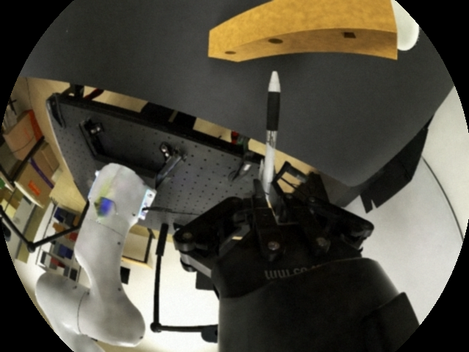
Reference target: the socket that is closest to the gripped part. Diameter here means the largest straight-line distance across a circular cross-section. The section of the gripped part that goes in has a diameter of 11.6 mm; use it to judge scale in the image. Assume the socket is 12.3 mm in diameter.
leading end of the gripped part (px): (274,71)
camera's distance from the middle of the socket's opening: 15.0 cm

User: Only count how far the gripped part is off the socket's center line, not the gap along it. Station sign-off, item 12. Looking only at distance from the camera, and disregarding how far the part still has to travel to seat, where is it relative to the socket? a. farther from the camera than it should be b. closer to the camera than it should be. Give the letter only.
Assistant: a

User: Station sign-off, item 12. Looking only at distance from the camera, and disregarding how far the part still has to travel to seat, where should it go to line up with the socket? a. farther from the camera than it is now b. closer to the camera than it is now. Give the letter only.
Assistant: b

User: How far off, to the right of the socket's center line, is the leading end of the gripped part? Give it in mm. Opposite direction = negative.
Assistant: +0.1
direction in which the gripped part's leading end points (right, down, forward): [0.01, -0.89, -0.45]
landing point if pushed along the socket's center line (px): (275,44)
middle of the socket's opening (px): (275,41)

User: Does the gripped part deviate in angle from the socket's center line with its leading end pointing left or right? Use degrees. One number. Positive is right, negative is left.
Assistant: -1
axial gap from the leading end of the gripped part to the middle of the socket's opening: 26.0 mm
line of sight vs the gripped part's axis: 80°
